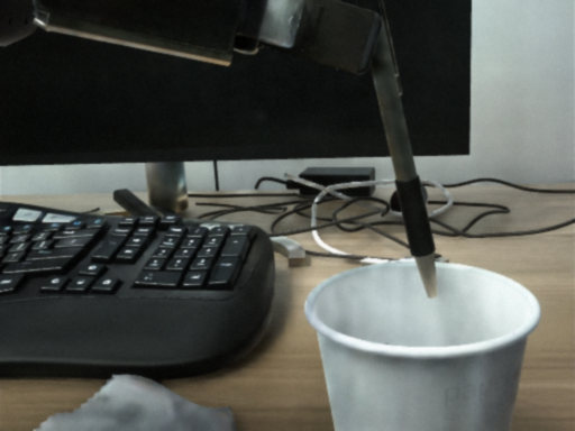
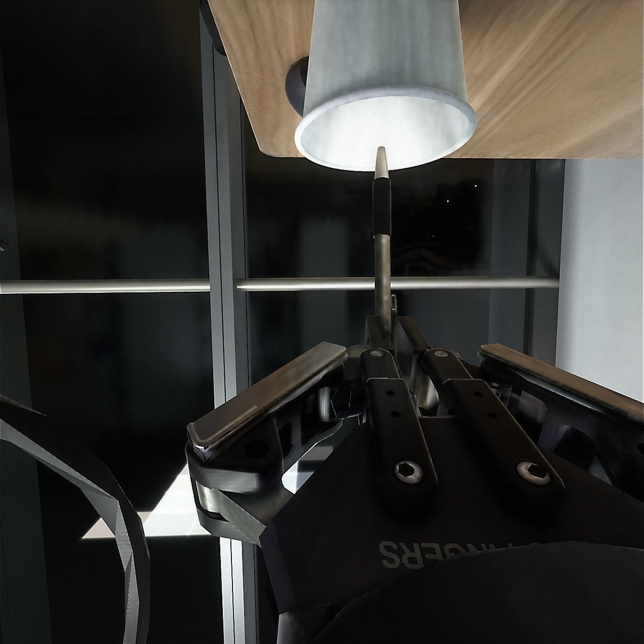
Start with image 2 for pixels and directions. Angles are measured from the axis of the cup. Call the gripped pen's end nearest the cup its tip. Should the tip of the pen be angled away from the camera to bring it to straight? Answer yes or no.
no

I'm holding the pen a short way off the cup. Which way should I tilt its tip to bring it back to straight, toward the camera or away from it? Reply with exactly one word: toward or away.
toward

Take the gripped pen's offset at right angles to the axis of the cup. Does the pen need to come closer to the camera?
Yes.

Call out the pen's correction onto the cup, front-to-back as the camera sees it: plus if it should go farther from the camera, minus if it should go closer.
-5.5 mm

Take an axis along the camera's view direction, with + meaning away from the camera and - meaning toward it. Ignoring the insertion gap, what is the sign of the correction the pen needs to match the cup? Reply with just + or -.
-
